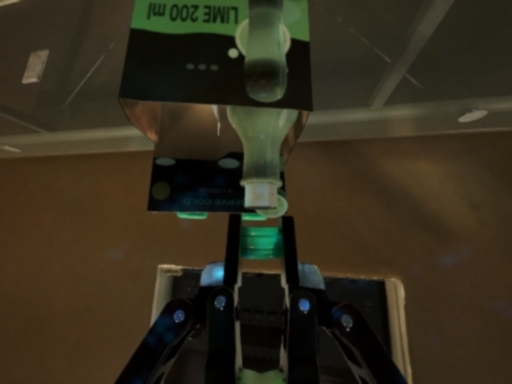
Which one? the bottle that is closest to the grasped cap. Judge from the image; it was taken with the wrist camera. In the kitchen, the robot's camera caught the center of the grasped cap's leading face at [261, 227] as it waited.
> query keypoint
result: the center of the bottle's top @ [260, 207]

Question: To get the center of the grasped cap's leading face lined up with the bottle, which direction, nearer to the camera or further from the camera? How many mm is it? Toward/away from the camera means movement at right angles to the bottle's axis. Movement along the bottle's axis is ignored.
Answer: Unclear from this view: probably between 16.0 mm nearer and 5.0 mm further. I'd look again from closer, or from another side.
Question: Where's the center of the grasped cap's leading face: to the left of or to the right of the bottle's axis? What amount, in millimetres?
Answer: 0.4 mm right
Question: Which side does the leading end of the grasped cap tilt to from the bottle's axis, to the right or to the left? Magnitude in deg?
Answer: 0 deg
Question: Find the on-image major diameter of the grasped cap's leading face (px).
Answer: 43
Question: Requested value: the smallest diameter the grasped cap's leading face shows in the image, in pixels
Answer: 1
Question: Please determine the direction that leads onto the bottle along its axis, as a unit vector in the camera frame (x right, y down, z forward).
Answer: [0.02, -0.98, 0.20]
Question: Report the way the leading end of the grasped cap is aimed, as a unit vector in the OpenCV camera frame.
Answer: [0.01, -0.98, 0.19]
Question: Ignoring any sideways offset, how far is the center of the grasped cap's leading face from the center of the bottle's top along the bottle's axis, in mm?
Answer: 11.6 mm
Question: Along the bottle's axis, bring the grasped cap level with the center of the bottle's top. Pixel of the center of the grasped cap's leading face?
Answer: [261, 208]
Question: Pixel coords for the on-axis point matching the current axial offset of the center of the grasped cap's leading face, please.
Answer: [260, 227]
